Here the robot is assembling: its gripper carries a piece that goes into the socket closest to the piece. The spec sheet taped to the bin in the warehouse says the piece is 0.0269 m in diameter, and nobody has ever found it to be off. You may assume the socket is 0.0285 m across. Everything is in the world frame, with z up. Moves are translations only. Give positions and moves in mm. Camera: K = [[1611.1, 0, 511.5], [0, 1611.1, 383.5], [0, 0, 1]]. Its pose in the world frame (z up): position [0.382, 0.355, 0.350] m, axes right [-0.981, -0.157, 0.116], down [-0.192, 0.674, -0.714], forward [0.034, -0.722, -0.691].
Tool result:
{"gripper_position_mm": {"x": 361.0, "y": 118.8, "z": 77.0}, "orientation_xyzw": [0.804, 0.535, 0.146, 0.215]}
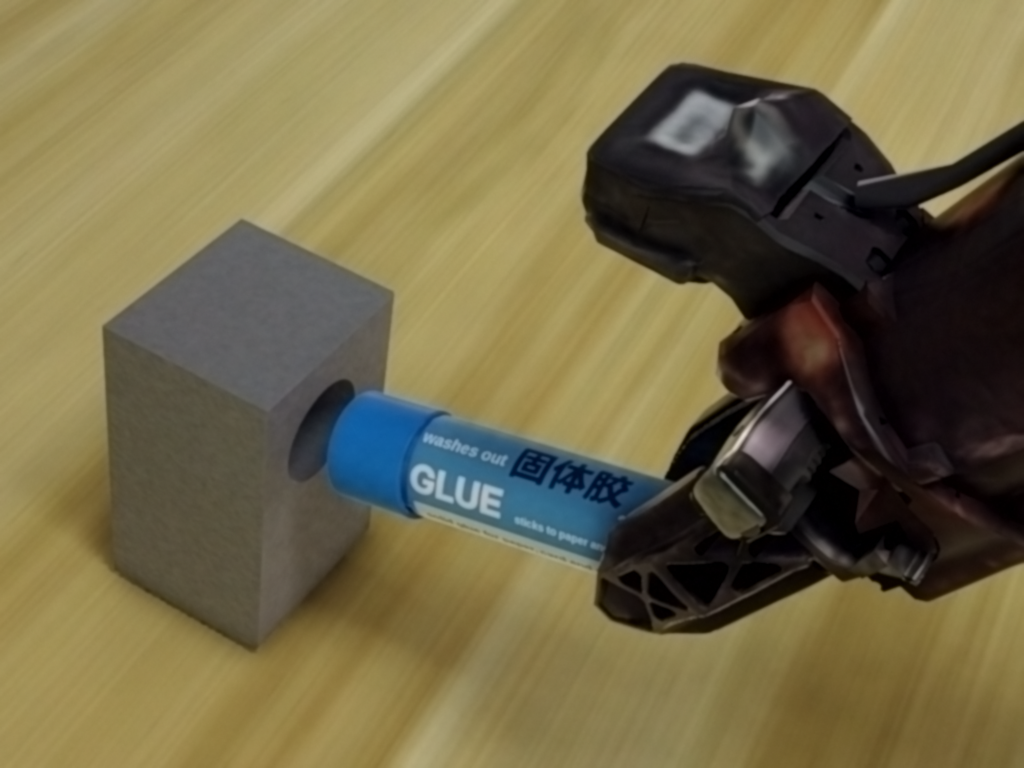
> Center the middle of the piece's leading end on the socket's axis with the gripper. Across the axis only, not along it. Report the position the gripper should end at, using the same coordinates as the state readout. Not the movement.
{"x": 360.2, "y": 116.7, "z": 71.8}
